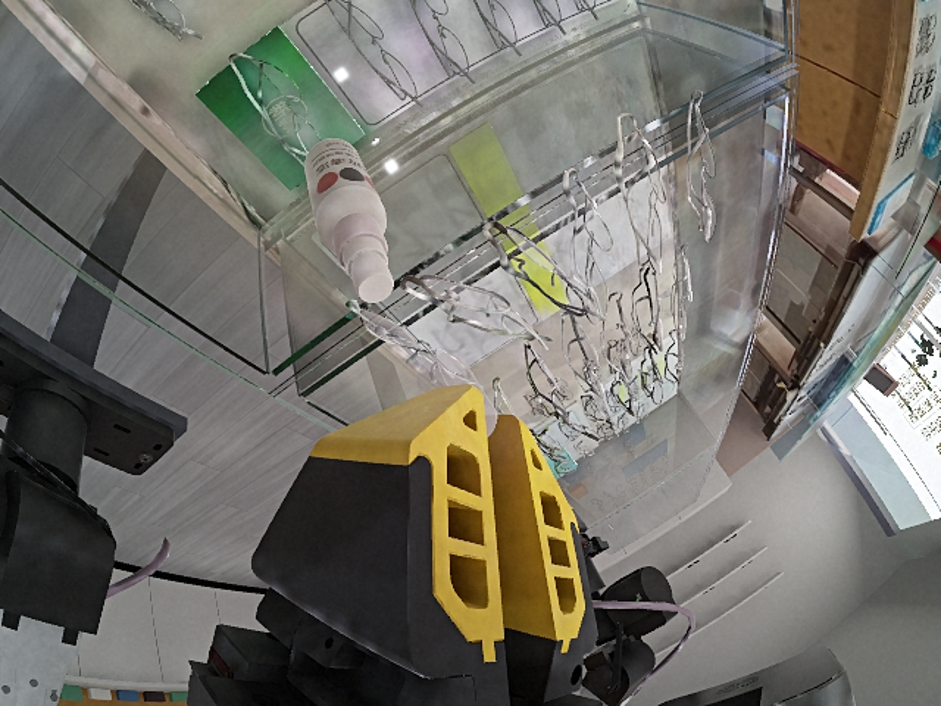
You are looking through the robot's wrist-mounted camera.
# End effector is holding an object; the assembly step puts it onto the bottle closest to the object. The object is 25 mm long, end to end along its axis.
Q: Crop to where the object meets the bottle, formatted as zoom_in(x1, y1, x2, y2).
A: zoom_in(340, 250, 530, 440)
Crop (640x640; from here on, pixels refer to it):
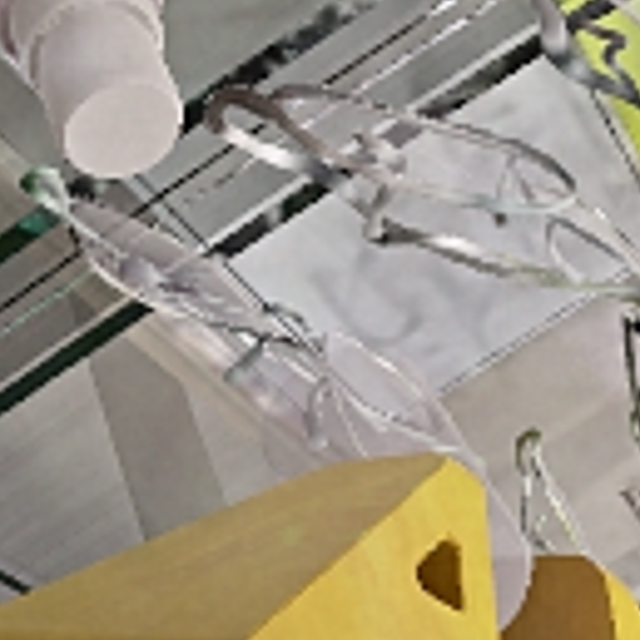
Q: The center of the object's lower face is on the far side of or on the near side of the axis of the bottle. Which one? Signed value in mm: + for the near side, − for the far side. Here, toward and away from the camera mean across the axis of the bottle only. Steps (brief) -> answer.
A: Leading end at (346, 420), bottle at (122, 132)
Gap along the axis ≈ 29.6 mm
Pushed straight on, it lands at (251, 212)
Its miss has a component of 124.1 px to the far side
Scale that way ≈ 7.32 px/mm
Offset = 124.1 / 7.32 = 17.0 mm
Final answer: -17.0
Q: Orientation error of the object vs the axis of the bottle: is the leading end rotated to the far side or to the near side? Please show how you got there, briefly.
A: If it were straight, the object would be seen about 54° from end-on
It's seen about 42° from end-on
Its tail end leans 54 - 42 = 12° to the near side, so its leading end points to the far side
Final answer: Far side
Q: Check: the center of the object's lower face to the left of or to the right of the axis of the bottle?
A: Right
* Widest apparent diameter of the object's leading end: 178 px
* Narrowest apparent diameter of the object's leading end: 133 px
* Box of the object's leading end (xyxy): [260, 346, 428, 490]
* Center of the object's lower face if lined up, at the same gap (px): (204, 349)
